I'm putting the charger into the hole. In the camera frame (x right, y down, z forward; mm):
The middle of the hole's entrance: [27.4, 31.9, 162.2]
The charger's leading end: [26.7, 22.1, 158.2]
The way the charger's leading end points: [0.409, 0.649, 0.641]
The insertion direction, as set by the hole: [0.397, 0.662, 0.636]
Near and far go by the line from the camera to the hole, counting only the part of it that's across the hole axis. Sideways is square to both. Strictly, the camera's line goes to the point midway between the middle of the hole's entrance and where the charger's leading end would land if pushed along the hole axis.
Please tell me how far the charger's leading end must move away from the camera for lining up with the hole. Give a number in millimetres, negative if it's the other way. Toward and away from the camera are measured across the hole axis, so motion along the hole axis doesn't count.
-2.8

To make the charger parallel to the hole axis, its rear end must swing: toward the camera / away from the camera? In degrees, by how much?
0 degrees

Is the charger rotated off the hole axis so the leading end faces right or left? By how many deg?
Right, 1 degree

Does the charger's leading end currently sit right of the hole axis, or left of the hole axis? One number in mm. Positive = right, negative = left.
4.2
